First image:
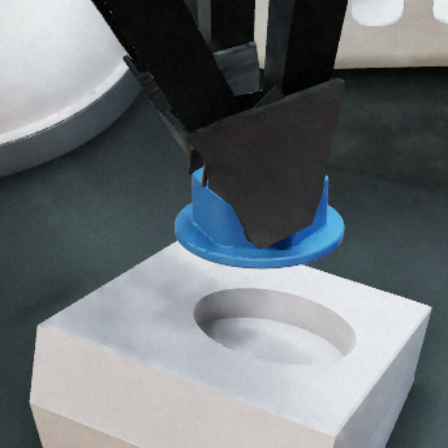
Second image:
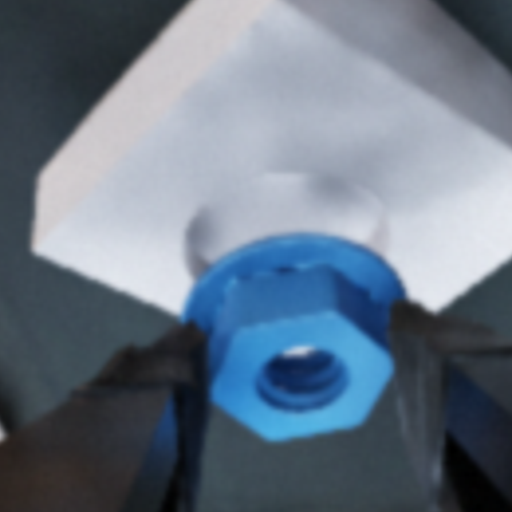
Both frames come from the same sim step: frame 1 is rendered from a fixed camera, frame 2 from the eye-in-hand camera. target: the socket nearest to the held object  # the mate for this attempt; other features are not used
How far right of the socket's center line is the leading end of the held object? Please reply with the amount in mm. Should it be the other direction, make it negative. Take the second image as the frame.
-0.4

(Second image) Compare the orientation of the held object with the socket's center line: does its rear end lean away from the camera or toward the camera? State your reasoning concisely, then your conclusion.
If it were straight, the held object would be seen about 54° from end-on
It's seen about 44° from end-on
Its rear end leans 54 - 44 = 10° toward the camera, so its leading end points away from the camera
So: Toward

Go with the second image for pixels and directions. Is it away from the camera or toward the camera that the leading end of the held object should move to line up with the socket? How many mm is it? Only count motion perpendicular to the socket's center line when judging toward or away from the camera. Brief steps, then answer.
The second image: leading end at x=295, y=320, socket at x=287, y=246
The first image: leading end at x=259, y=231, socket at x=275, y=323
Let g be the gap along the axis, d the offset away from the second image's camera, and s the offset to the right in the second image
s ≈ -0.4 mm
In the second image it looks 11.1 mm out along the axis: 0.76 g + 0.65 d = 11.1
In the first image it looks -6.9 mm across the axis (right is positive): 0.88 d - 0.48 s = -6.9
Solving: g = 21.5 mm, d = -8.1 mm
So: 8.1 mm away

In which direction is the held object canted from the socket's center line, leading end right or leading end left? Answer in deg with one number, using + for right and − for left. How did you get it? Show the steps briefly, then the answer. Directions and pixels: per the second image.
Leading end at x=295, y=320
10 mm back along its center line: x=301, y=368
If it were straight, that would be at x=302, y=376
The difference has a component of 0.5 px left
At about 7.04 px/mm, that's 0.5 / 7.04 = 0.1 mm
Its rear end leans asin(0.1 / 10) = 1° that way, so its leading end points right
So: +1
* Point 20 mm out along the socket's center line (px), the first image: x=292, y=238
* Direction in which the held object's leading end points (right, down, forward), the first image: [0.00, 0.89, 0.46]
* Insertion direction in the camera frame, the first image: [-0.16, 0.91, 0.39]
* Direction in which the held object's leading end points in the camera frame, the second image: [-0.01, -0.56, 0.83]
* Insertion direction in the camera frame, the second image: [-0.05, -0.70, 0.72]
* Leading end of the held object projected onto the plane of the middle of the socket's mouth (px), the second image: x=281, y=214
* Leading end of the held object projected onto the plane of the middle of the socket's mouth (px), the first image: x=241, y=325
